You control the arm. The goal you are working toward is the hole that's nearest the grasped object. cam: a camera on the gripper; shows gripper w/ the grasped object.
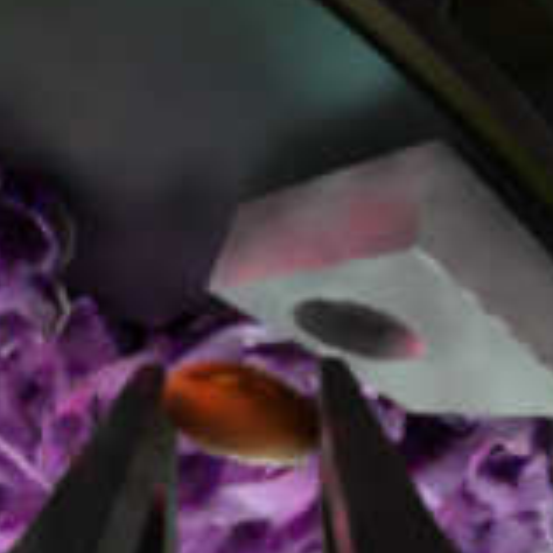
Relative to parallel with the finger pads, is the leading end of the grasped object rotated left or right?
right
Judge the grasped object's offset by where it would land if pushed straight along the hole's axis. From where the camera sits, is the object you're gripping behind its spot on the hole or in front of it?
In front
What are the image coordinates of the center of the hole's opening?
(356, 332)
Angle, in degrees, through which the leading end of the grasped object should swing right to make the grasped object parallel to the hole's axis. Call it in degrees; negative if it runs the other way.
1.9
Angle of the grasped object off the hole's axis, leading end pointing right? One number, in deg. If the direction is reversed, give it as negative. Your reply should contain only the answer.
-1.9
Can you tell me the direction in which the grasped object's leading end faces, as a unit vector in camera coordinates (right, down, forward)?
[0.26, -0.94, 0.22]
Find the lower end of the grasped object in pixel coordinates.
(256, 367)
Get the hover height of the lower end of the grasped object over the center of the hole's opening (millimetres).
16.9 mm
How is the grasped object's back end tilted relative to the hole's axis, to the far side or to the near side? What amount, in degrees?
near side, 1.5 degrees
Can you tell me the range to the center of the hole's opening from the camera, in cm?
11.6 cm
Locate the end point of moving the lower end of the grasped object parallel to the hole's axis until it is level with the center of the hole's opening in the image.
(293, 254)
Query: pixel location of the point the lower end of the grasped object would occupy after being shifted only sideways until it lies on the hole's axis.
(329, 428)
